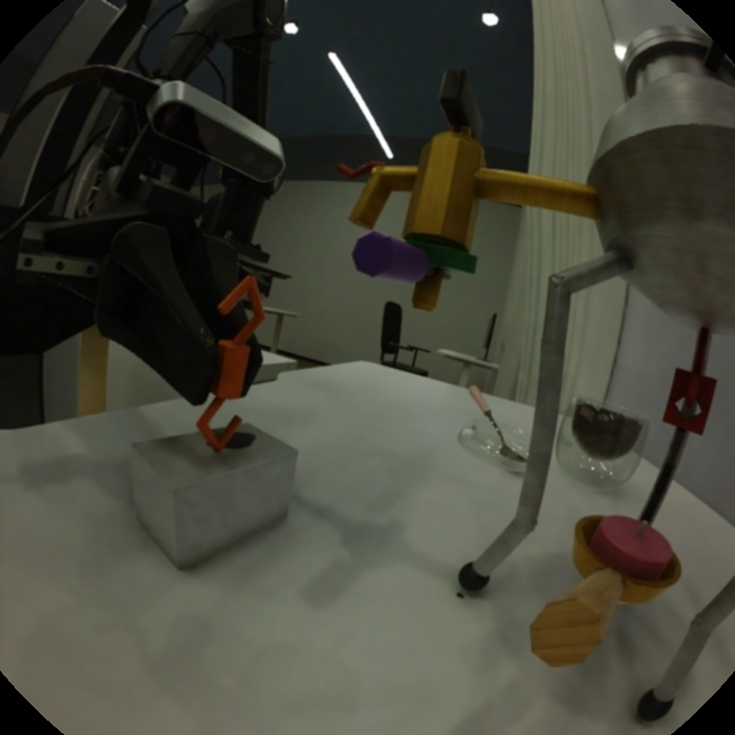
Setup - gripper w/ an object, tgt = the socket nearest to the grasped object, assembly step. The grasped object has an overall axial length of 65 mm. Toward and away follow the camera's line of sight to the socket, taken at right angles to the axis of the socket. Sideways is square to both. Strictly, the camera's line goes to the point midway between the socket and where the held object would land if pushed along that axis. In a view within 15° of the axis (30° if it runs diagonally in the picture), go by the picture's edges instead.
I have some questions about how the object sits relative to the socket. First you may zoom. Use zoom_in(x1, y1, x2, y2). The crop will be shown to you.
zoom_in(10, 230, 380, 600)
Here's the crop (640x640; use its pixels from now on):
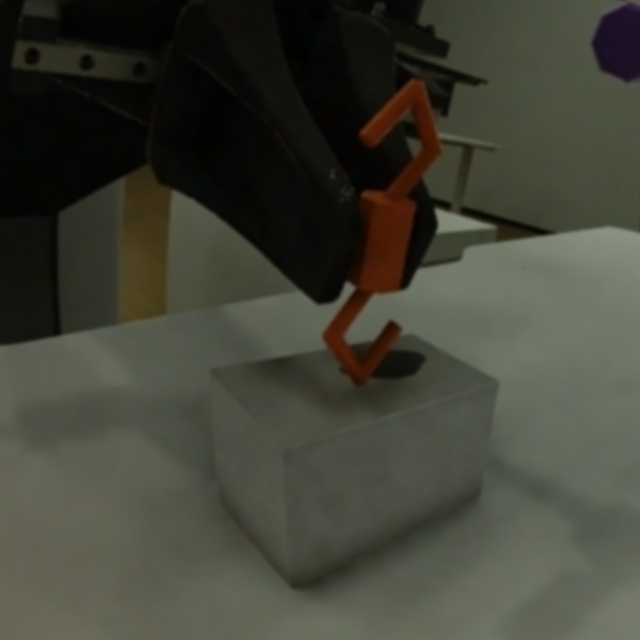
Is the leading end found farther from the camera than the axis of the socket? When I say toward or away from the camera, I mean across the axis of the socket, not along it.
No
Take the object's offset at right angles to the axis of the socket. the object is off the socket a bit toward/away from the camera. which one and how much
toward, 17.8 mm
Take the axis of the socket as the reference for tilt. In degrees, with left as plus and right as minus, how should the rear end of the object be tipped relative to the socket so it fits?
+2°
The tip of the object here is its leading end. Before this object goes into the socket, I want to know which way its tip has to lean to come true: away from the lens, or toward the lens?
Toward the lens
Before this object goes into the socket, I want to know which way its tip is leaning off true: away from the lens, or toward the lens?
Away from the lens
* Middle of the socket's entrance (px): (384, 363)
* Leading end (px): (358, 383)
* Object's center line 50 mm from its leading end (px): (398, 156)
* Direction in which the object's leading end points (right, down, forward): [-0.28, 0.95, 0.16]
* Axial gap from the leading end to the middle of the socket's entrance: 2.4 mm
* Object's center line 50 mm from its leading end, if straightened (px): (390, 153)
